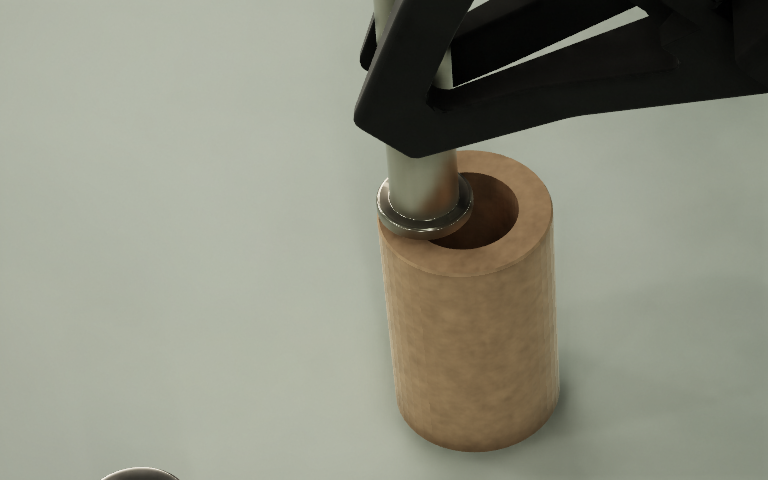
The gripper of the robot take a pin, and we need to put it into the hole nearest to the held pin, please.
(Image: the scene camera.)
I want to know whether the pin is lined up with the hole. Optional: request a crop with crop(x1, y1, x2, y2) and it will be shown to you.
crop(260, 20, 590, 350)
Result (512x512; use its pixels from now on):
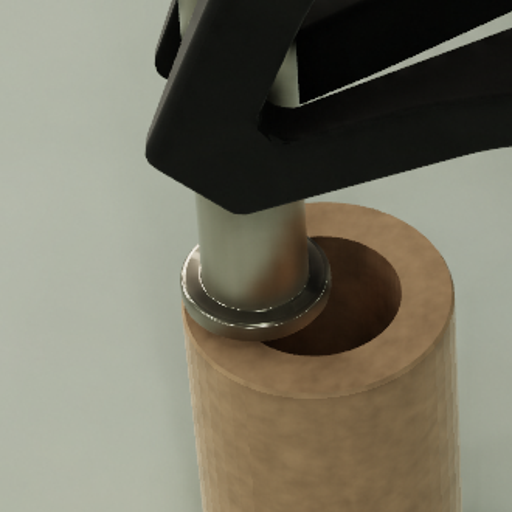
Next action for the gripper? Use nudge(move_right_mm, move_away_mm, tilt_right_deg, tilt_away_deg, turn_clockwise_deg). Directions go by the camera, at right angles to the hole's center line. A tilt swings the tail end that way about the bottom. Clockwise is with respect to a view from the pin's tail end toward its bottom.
nudge(7.2, -1.4, -1, 0, 0)
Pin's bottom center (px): (256, 290)
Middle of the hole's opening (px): (317, 295)
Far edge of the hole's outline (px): (312, 236)
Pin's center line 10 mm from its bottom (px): (252, 230)
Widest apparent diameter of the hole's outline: 169 px
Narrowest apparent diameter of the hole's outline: 119 px
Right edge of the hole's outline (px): (401, 288)
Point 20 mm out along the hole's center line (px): (308, 174)
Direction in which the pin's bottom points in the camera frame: [0.06, 0.69, 0.72]
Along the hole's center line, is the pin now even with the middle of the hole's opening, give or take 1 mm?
Yes
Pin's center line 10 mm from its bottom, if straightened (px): (251, 230)
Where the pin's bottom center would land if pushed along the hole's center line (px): (256, 291)
